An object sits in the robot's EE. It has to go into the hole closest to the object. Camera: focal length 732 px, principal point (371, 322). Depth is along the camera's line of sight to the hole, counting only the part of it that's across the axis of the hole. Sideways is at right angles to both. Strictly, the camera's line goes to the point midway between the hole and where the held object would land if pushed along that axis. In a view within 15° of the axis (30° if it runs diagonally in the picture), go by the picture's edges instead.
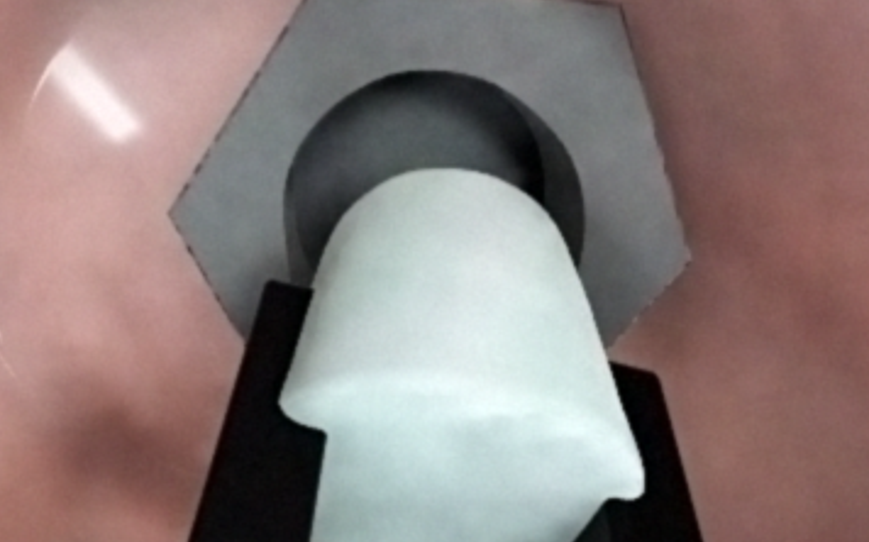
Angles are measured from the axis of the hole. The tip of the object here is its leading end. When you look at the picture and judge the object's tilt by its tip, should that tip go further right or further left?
The tip should go further left.
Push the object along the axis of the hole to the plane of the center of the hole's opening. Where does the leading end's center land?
(439, 263)
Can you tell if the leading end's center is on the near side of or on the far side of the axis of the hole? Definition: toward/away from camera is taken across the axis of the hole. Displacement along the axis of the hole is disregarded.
Far side
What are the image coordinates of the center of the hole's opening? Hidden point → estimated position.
(437, 238)
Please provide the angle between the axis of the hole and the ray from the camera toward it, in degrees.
19
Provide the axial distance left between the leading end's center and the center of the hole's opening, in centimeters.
0.54
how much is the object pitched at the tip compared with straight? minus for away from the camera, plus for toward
+13°
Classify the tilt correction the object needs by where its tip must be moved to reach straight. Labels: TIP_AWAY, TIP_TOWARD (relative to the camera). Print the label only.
TIP_AWAY
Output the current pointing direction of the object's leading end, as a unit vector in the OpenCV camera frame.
[0.08, -0.65, 0.76]
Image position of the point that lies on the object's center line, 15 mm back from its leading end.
(445, 380)
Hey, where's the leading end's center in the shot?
(446, 280)
